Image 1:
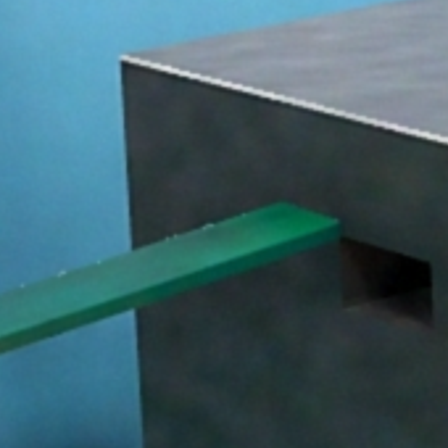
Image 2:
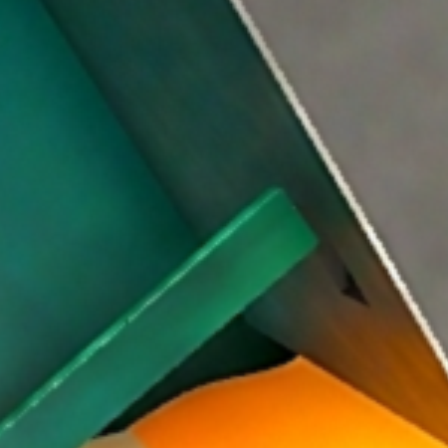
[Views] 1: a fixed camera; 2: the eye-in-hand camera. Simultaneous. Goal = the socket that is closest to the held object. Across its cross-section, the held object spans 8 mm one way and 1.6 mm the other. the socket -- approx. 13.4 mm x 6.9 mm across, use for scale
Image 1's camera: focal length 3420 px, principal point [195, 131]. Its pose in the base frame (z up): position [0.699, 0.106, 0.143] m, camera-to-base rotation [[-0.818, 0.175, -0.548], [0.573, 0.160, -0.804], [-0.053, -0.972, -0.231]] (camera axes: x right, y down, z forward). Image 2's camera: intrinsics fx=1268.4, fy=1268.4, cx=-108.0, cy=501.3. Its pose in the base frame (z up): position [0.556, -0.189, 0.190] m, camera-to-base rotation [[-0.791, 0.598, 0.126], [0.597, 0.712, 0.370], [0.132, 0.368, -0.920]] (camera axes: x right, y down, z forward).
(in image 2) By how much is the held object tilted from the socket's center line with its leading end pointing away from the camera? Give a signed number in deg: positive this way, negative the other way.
-4

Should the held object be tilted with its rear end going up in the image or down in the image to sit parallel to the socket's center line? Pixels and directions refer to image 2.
Up

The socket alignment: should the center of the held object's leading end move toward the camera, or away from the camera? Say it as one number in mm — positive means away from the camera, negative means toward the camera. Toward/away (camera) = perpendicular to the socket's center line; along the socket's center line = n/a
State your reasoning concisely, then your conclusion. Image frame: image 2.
Image 2: leading end at [297, 213], socket at [327, 253]
Image 1: leading end at [312, 219], socket at [385, 285]
Let g be the gap along the axis, d the offset away from image 2's camera, and s the offset downward in image 2
s ≈ -5.3 mm
In image 2 it looks -0.1 mm out along the axis: 0.97 g + 0.24 d = -0.1
In image 1 it looks -7.5 mm across the axis (down is positive): 1.0 d - 0.06 s = -7.5
Solving: g = 1.8 mm, d = -7.8 mm
Answer: +7.8

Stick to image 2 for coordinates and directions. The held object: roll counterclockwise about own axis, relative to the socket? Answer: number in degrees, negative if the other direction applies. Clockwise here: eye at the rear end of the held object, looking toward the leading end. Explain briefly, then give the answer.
Across its leading end, its midline runs from [277, 185] to [317, 240]
Matched to the socket, that would run from [276, 184] to [319, 241]
So it's rolled about 5° clockwise
Answer: -5
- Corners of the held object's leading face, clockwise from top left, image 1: [282, 200], [342, 221], [342, 238], [283, 217]
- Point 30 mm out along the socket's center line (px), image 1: [106, 356]
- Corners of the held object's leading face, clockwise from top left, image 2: [274, 183], [280, 187], [321, 242], [314, 238]
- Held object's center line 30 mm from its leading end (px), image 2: [76, 404]
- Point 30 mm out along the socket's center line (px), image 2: [105, 419]
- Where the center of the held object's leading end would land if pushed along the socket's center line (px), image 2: [313, 201]
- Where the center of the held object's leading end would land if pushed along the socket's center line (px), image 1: [329, 215]

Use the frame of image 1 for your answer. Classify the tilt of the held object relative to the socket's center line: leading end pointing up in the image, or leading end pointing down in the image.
Up

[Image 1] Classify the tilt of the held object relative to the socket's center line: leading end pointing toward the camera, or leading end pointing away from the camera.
Away

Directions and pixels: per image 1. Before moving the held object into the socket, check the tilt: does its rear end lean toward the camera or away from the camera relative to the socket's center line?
Toward
